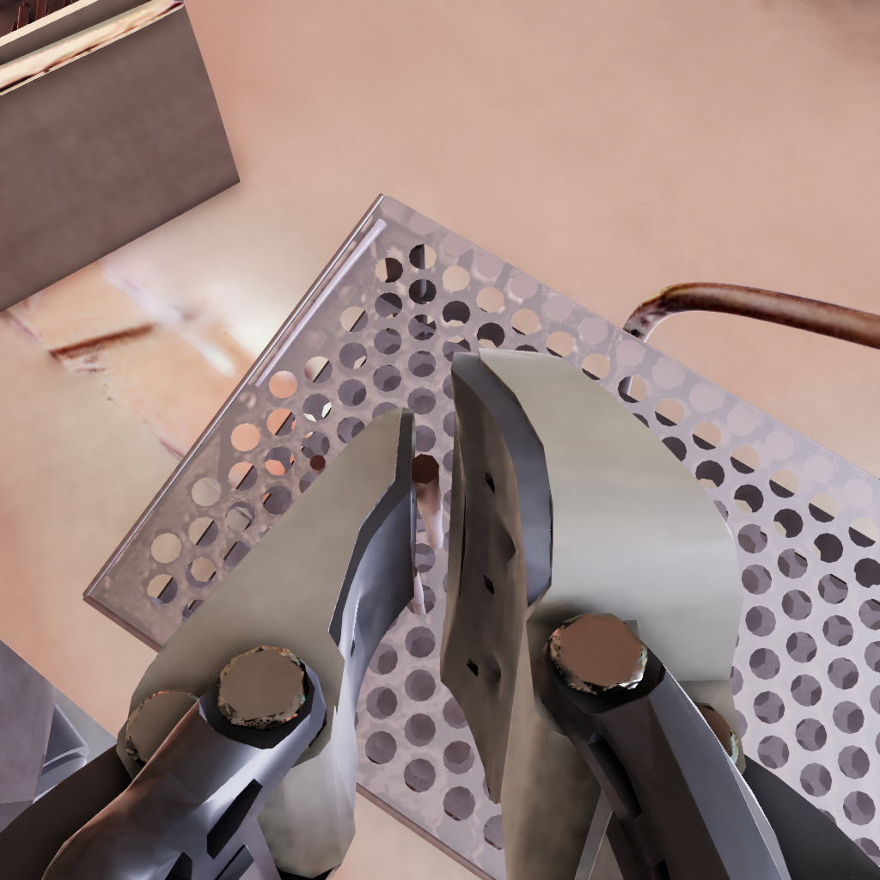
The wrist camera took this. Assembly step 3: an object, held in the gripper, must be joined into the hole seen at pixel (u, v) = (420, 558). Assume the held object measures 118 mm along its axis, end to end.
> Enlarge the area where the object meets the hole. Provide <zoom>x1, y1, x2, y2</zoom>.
<zoom>380, 500, 480, 600</zoom>
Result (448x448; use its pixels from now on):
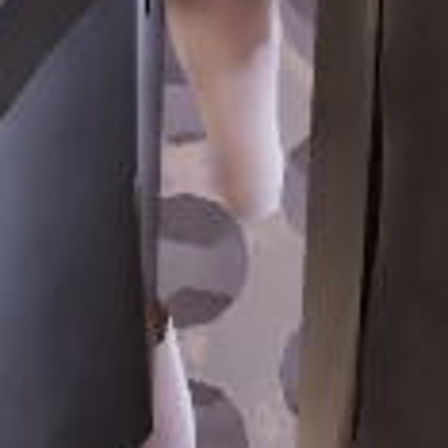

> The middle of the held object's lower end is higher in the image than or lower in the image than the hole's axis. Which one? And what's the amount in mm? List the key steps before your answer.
Bottom at (251, 191), hole at (183, 261)
Gap along the axis ≈ 24.3 mm
Pushed straight in, it lands at (255, 257)
Its miss has a component of 3.5 px up in the image
Scale that way ≈ 16.83 px/mm
Offset = 3.5 / 16.83 = 0.2 mm
Answer: 0.2 mm higher

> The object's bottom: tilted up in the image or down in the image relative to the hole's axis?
up

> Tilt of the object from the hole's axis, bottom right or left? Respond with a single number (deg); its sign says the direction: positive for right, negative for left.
0

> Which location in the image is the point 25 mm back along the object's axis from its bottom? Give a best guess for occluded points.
(245, 152)

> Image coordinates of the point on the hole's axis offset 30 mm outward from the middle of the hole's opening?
(169, 177)

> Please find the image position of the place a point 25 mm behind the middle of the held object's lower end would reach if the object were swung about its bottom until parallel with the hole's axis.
(247, 106)

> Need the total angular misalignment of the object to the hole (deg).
5
